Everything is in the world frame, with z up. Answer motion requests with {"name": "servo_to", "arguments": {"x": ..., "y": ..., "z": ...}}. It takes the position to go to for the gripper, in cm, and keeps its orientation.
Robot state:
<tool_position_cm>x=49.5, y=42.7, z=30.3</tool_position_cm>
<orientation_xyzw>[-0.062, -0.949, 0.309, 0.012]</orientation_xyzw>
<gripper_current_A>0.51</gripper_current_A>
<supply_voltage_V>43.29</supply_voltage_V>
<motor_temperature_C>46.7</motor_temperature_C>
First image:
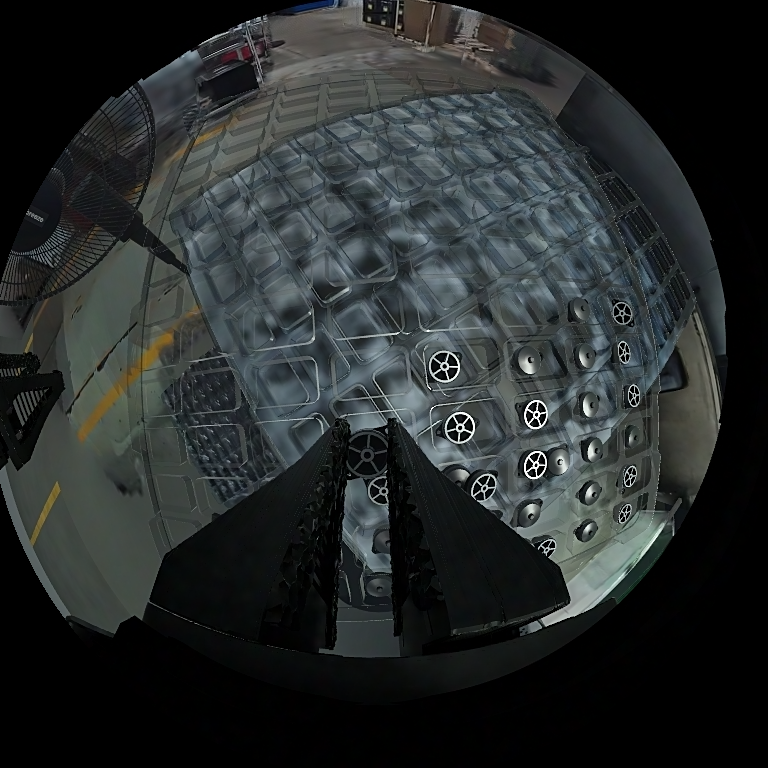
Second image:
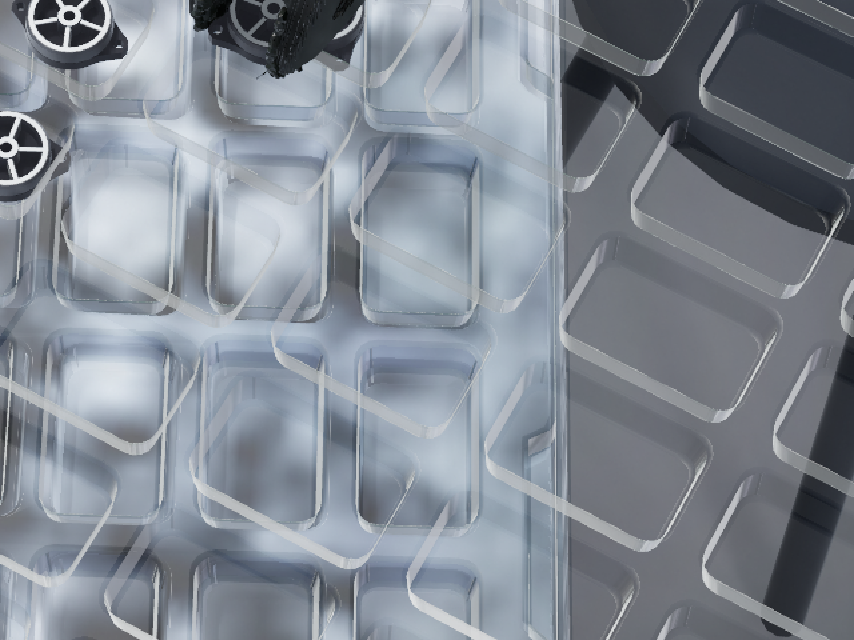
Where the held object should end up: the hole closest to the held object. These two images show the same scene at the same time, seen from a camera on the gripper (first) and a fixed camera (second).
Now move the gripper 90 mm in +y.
{"name": "servo_to", "arguments": {"x": 49.5, "y": 51.7, "z": 30.3}}
